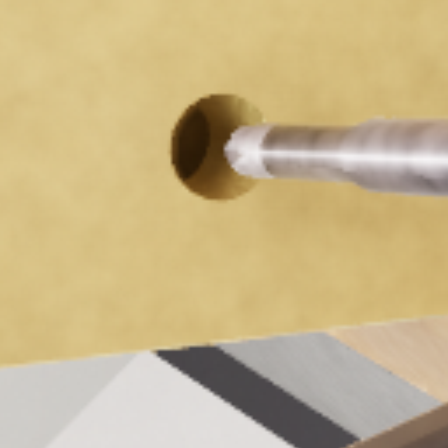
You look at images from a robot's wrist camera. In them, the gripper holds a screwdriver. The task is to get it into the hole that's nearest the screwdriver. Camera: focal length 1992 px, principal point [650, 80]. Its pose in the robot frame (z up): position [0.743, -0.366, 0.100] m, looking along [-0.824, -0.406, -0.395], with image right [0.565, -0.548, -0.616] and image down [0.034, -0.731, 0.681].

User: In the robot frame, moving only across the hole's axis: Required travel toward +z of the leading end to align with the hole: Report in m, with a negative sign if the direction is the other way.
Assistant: -0.0017
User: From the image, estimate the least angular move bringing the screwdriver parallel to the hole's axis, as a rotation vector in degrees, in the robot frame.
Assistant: [0, -4, 0]
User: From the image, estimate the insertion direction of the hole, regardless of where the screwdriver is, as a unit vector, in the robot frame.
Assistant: [-1.00, 0.00, 0.00]
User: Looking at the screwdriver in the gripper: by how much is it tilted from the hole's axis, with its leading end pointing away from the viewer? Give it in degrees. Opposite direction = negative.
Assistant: -3
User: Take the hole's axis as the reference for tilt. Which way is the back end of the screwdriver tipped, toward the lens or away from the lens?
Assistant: Away from the lens
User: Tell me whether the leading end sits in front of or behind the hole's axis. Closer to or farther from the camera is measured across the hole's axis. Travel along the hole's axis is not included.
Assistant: In front
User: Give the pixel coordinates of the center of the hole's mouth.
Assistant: [221, 147]
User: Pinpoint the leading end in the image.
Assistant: [230, 149]
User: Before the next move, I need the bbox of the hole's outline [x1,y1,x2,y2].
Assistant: [170, 93, 272, 200]
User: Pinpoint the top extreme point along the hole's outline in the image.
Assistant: [231, 94]
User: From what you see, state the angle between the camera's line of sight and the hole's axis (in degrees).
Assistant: 23°
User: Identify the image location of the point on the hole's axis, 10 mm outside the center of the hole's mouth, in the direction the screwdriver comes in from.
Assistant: [262, 153]
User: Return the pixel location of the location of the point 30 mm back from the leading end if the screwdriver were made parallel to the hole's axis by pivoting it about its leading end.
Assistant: [372, 171]
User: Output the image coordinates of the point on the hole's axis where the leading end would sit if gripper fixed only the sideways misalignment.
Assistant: [257, 152]
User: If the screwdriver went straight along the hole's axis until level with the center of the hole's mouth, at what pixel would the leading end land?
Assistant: [195, 143]
